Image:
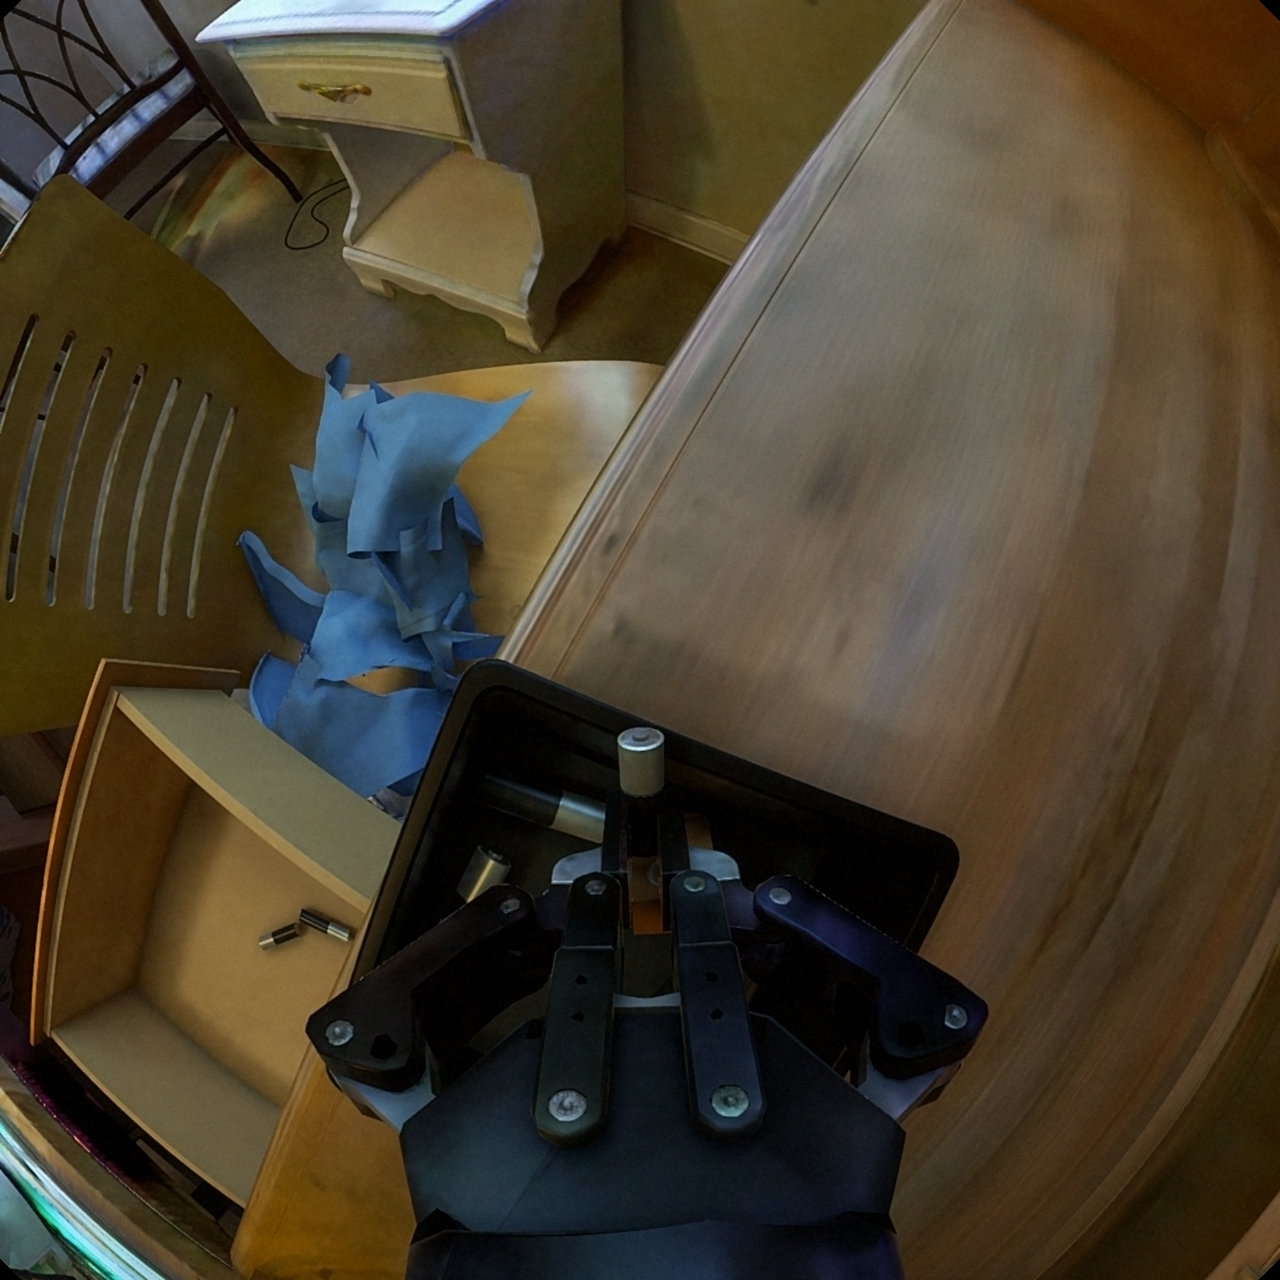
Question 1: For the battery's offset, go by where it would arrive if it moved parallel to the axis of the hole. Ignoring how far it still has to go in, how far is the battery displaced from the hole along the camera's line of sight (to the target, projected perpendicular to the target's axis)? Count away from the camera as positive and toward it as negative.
+2.3 mm
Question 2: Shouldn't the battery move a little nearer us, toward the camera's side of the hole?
Yes
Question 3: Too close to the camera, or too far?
Too far.
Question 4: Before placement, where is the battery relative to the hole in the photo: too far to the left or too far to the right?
It's too far to the left.
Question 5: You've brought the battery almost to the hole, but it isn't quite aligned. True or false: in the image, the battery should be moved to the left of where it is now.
False
